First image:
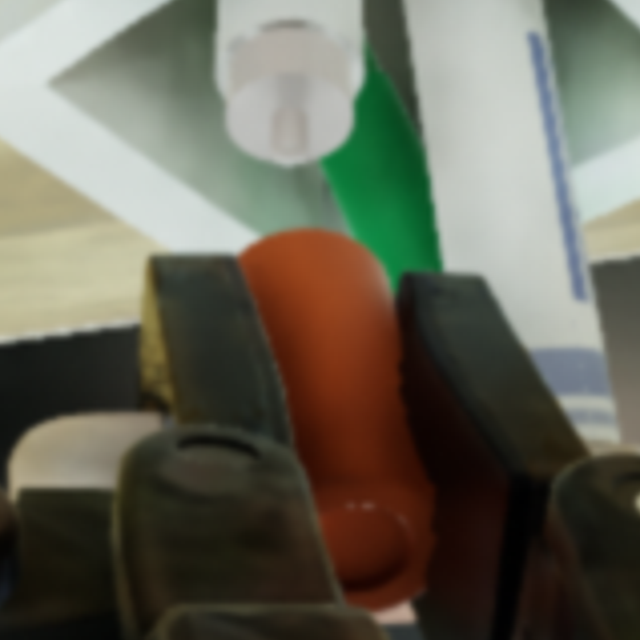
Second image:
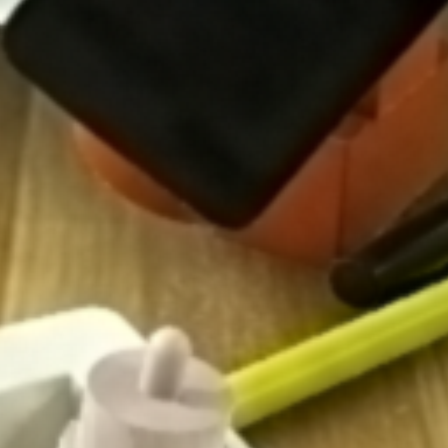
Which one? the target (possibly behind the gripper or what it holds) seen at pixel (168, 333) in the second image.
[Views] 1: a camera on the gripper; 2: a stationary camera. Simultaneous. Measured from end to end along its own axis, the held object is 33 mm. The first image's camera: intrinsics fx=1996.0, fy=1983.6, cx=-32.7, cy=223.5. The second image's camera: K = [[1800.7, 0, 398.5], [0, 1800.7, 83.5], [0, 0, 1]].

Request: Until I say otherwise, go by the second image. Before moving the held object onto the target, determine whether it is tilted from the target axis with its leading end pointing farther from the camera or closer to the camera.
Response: farther
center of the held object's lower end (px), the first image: [300, 301]
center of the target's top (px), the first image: [290, 160]
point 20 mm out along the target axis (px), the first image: [299, 339]
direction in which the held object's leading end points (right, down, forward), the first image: [0.02, -0.54, 0.84]
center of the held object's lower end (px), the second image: [172, 158]
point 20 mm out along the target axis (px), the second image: [178, 107]
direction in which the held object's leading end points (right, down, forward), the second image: [-0.43, 0.77, 0.47]
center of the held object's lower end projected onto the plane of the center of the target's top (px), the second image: [165, 334]
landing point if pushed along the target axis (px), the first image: [293, 161]
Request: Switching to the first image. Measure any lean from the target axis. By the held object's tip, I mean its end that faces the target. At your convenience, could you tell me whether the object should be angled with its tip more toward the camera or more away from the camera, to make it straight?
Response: Toward
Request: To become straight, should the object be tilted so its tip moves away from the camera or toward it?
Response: It should be tilted so its tip moves toward the camera.
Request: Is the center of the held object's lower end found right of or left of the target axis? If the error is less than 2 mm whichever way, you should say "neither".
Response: neither
